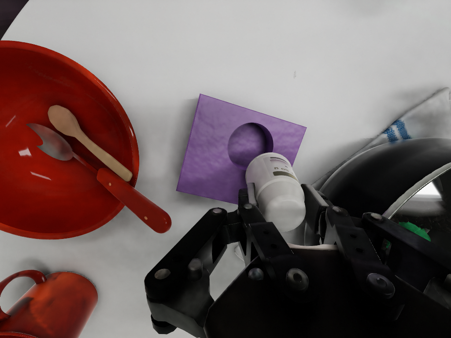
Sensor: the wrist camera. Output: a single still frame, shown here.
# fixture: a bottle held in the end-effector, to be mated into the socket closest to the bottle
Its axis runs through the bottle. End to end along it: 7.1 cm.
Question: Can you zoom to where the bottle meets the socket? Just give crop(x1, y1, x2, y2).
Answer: crop(180, 110, 330, 260)
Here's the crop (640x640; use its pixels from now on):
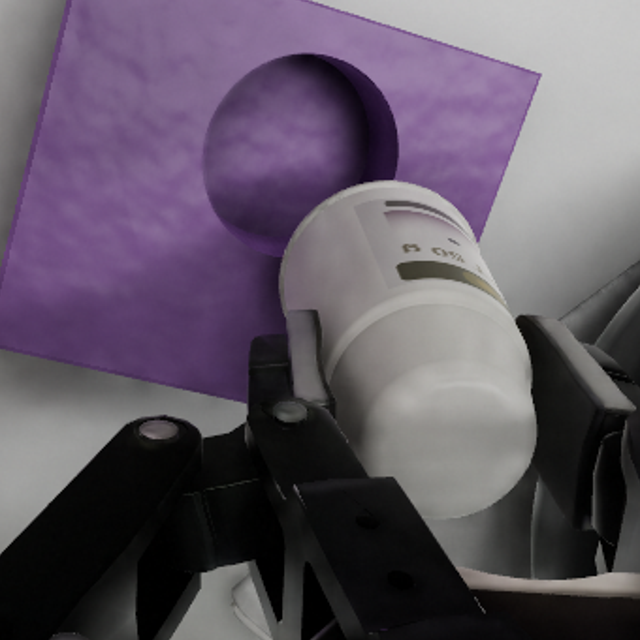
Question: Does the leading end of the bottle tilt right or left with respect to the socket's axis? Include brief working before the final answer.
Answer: Leading end at (377, 277)
50 mm back along its center line: (420, 384)
If it were straight, that would be at (471, 359)
The difference has a component of 46.8 px left
At about 5.53 px/mm, that's 46.8 / 5.53 = 8.5 mm
Its tail end leans asin(8.5 / 50) = 10° that way, so its leading end points right
So: right
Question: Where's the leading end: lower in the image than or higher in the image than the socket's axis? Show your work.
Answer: Leading end at (377, 277), socket at (301, 159)
Gap along the axis ≈ 13.2 mm
Pushed straight in, it lands at (360, 262)
Its miss has a component of 104.7 px down in the image
Scale that way ≈ 4.07 px/mm
Offset = 104.7 / 4.07 = 25.7 mm
So: lower
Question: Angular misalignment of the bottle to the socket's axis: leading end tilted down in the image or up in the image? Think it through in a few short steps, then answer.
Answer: Leading end at (377, 277)
50 mm back along its center line: (420, 384)
If it were straight, that would be at (471, 359)
The difference has a component of 24.5 px down in the image
At about 5.35 px/mm, that's 24.5 / 5.35 = 4.6 mm
Its tail end leans asin(4.6 / 50) = 5° that way, so its leading end points up in the image
So: up
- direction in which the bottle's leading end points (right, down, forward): [0.06, -0.35, 0.94]
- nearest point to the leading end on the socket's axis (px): (315, 168)
